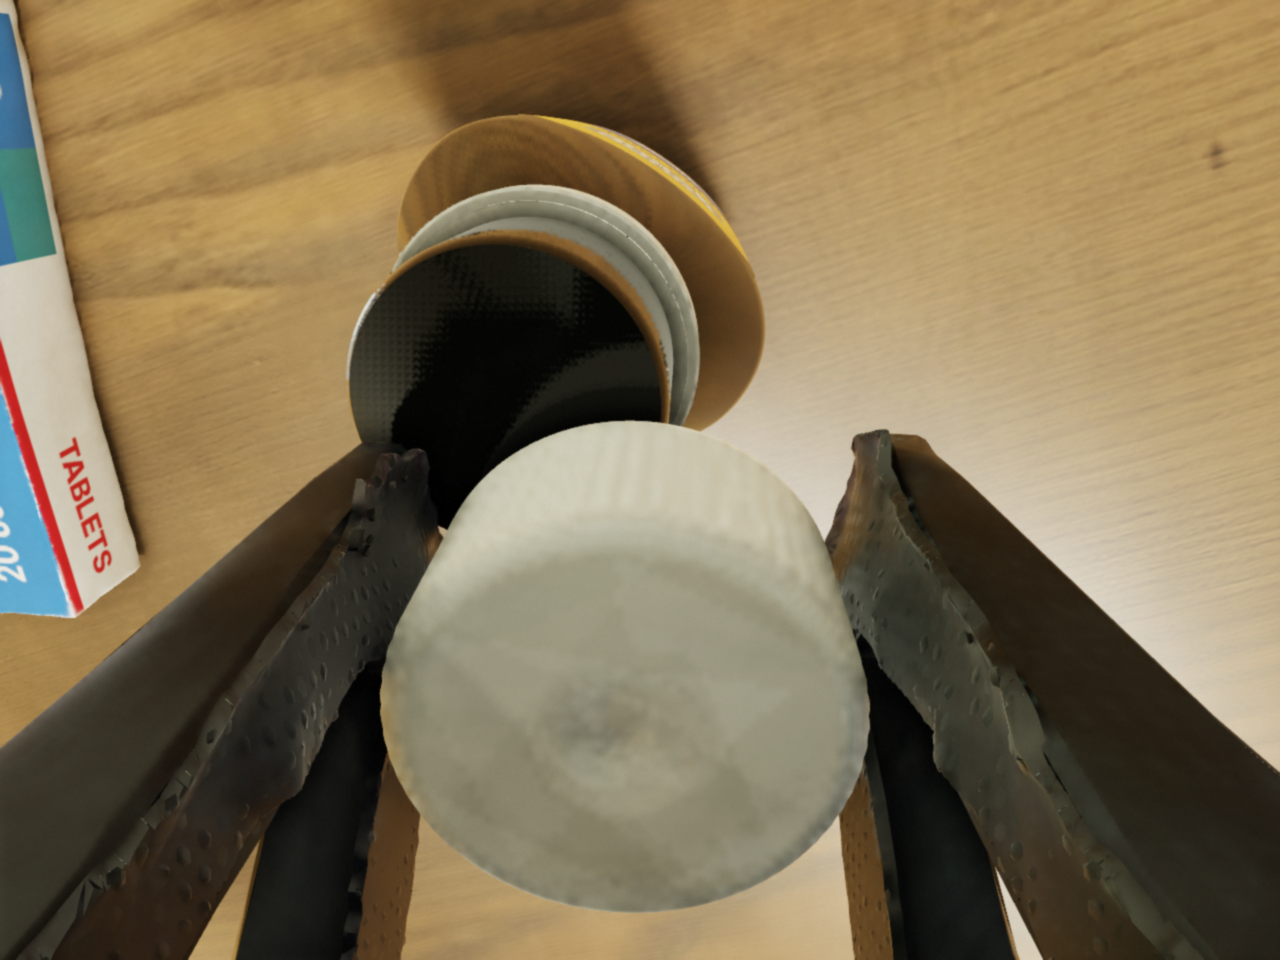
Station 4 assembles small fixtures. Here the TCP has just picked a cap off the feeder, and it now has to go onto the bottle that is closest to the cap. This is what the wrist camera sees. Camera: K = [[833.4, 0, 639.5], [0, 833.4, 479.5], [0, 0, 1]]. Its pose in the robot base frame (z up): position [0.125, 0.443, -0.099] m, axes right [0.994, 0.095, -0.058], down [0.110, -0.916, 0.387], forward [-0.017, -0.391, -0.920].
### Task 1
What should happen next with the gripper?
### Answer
Shift the cap 14.2 mm to the left and 10.5 mm toward the viewer. Then push it straight on.
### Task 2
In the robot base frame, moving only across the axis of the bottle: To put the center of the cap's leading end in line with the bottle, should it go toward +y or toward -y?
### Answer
+y
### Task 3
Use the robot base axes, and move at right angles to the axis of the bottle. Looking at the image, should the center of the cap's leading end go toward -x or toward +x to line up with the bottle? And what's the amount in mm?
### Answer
11.5 mm -x
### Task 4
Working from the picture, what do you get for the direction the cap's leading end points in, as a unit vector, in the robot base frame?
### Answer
[-0.01, 0.00, -1.00]
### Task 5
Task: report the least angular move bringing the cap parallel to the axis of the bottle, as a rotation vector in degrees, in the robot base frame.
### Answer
[0, -1, 0]
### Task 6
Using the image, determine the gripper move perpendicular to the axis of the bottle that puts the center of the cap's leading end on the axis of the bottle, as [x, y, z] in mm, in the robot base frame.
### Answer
[-11.5, 13.4, 0.0]
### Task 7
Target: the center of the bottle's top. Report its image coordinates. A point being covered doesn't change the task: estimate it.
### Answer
[504, 406]
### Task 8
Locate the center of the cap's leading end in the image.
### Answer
[634, 607]
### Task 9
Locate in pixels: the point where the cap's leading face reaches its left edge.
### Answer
[442, 548]
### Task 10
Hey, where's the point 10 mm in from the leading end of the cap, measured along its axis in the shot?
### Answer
[626, 688]
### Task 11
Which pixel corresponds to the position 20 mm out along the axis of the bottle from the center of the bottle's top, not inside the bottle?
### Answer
[427, 519]
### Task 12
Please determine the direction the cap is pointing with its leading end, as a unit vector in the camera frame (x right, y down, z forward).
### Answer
[0.04, -0.39, 0.92]
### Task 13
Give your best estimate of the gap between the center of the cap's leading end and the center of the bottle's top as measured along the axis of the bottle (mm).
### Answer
4.9
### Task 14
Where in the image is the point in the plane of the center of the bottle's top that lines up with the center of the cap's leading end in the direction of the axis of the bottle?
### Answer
[638, 576]
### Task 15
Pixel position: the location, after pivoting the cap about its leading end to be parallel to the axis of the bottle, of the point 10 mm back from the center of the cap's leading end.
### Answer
[624, 688]
